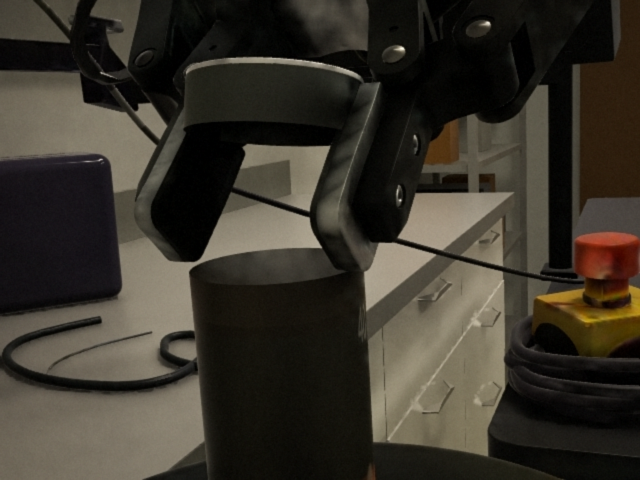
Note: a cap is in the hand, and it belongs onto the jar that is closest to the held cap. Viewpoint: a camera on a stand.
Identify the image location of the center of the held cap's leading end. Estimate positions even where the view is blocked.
[273, 135]

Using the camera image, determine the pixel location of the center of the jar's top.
[276, 263]

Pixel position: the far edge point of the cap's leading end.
[272, 145]

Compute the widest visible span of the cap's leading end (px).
178 px

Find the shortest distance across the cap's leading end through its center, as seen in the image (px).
24 px

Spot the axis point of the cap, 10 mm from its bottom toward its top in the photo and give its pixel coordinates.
[274, 91]

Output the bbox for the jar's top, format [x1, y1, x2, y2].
[188, 247, 363, 283]

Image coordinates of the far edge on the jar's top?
[276, 248]

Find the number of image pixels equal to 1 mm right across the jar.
4.3

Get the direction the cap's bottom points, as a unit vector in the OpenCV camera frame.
[-0.04, 1.00, 0.00]

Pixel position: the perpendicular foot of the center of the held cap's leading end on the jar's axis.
[268, 135]

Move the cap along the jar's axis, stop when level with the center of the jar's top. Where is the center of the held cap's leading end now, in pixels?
[280, 261]

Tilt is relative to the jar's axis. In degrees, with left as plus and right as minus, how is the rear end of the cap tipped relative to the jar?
-6°

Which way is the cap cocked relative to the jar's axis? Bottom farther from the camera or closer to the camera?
Closer

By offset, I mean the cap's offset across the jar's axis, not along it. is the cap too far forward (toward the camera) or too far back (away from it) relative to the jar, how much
too far back, 2 mm

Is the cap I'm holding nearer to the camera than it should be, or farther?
It's farther than it should be.
